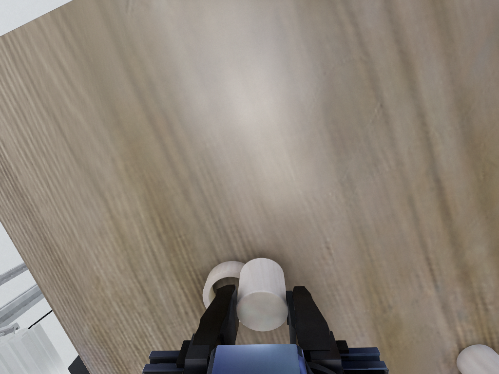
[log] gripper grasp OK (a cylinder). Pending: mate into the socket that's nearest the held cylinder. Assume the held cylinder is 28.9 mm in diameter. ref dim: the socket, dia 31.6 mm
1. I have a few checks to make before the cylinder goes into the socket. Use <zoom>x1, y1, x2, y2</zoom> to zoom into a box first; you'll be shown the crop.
<zoom>180, 180, 360, 360</zoom>
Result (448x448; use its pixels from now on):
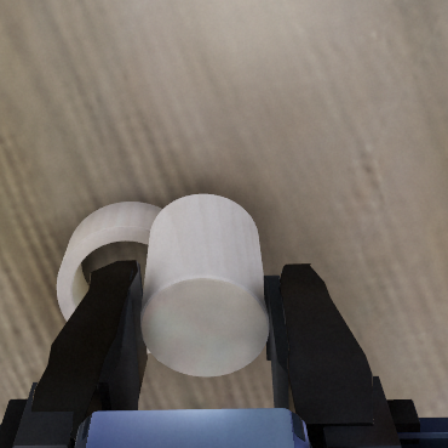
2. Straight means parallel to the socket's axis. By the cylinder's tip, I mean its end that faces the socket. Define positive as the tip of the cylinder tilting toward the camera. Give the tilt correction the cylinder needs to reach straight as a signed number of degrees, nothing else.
-8
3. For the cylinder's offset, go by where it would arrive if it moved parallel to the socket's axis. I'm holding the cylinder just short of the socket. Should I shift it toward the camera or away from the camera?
I should shift it away from the camera.
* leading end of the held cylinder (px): [204, 239]
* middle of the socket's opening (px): [127, 293]
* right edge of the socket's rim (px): [184, 298]
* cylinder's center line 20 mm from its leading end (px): [204, 295]
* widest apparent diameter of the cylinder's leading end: 109 px
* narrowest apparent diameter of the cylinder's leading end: 90 px
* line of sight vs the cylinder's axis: 38°
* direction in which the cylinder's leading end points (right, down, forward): [0.04, -0.33, 0.94]
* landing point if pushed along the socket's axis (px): [203, 228]
